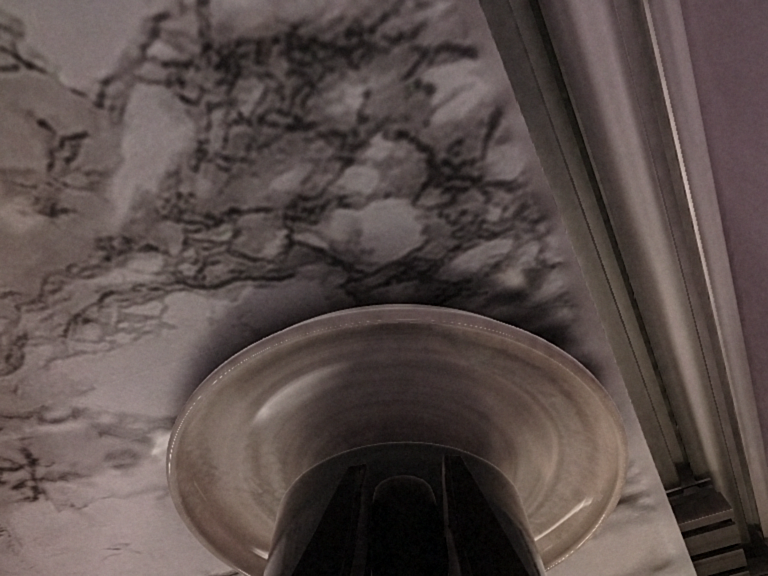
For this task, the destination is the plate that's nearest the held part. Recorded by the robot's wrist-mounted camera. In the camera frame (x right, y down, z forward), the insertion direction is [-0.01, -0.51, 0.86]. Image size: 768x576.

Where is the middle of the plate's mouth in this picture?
(397, 501)

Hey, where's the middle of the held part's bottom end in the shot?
(399, 510)

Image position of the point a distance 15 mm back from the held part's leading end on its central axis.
(401, 551)

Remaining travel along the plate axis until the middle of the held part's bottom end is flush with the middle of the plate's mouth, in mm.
10 mm

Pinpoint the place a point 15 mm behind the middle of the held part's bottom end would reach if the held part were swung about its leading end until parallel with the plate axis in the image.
(401, 550)

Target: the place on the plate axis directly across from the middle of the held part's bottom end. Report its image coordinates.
(398, 523)

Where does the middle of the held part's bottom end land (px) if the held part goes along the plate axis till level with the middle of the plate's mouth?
(398, 487)

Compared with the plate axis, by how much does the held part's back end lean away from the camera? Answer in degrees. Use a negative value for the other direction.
+4

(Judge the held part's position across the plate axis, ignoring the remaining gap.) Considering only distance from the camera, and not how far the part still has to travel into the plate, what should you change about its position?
Move it farther from the camera
